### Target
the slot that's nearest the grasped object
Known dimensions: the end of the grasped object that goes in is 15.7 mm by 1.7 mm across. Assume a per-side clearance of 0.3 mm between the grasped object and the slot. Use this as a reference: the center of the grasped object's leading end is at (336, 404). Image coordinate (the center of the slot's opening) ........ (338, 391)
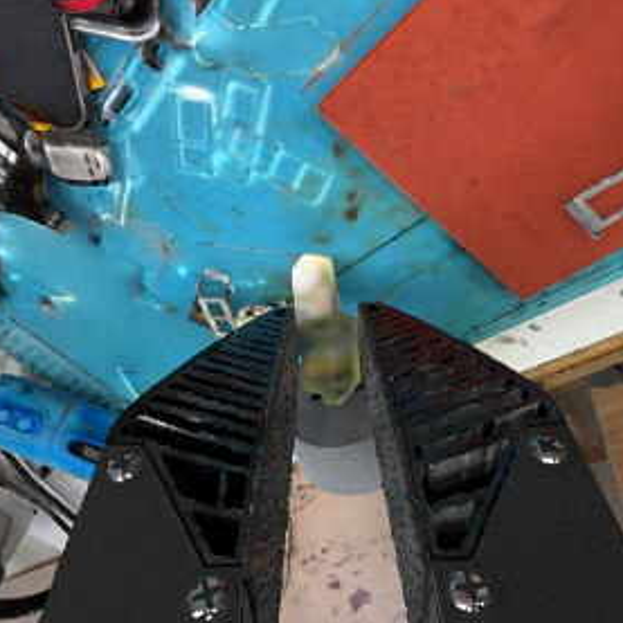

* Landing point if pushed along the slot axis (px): (337, 406)
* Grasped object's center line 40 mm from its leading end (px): (307, 274)

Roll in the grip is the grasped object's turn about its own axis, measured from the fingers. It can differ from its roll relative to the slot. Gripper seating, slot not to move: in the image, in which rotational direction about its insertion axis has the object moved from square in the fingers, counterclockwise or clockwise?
Counterclockwise

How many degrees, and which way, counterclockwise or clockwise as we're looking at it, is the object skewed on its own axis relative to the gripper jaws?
4 degrees counterclockwise
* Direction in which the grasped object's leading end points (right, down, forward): [0.20, 0.88, 0.43]

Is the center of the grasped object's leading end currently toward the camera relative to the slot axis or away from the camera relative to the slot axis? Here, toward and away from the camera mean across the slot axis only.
Toward

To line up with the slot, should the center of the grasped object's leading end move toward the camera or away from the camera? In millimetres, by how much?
Away, 4.7 mm

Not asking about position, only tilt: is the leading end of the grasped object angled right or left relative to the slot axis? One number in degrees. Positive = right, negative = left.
-5

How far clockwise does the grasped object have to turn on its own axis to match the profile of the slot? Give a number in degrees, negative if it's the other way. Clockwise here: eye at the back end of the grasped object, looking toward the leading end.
1

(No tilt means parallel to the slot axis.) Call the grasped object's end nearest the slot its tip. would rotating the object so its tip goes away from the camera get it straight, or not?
yes

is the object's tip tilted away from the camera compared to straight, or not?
no
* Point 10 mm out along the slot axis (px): (329, 366)
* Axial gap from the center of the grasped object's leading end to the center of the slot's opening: 1.0 mm
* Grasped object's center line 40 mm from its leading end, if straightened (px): (296, 287)
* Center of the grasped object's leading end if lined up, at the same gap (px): (337, 389)
